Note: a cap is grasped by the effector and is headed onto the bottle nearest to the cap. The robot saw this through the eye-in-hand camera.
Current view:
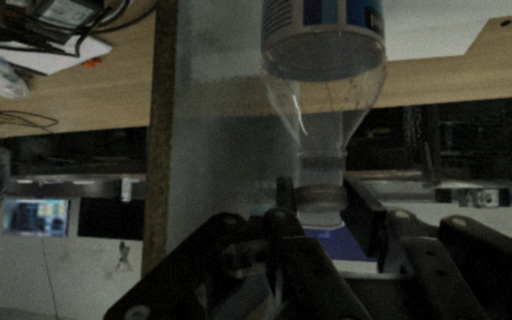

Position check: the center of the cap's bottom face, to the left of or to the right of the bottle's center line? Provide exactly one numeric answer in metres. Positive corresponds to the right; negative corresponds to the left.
-0.0016
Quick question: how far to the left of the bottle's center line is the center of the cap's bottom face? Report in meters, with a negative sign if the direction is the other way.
0.0016
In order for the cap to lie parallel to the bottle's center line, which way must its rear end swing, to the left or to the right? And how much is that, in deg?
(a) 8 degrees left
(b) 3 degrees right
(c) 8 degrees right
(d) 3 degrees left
d
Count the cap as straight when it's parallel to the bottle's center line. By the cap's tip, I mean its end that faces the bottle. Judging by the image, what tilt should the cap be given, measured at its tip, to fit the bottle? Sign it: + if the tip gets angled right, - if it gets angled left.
3°
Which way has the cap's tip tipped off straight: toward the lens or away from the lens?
Away from the lens, by 9°.
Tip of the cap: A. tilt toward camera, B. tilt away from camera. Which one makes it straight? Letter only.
A
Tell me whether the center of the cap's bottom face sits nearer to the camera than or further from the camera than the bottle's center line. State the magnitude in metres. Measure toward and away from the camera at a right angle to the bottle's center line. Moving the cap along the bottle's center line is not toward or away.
Unclear from this view: somewhere between 0.0220 m nearer and 0.0000 m. I'd look again from closer, or from another side.
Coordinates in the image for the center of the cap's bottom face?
[318, 190]
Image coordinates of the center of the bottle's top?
[321, 170]
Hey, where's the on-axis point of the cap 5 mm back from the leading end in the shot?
[319, 200]
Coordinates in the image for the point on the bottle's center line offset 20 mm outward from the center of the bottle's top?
[321, 208]
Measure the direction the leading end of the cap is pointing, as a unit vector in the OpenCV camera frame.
[-0.01, -0.96, 0.29]
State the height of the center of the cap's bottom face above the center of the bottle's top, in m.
0.0108 m
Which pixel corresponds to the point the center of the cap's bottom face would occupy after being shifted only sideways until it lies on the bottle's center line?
[321, 190]
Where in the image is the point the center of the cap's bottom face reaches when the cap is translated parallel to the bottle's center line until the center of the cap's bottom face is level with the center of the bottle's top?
[318, 168]
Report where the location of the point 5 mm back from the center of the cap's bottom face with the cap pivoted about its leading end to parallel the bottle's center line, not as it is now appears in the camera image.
[318, 200]
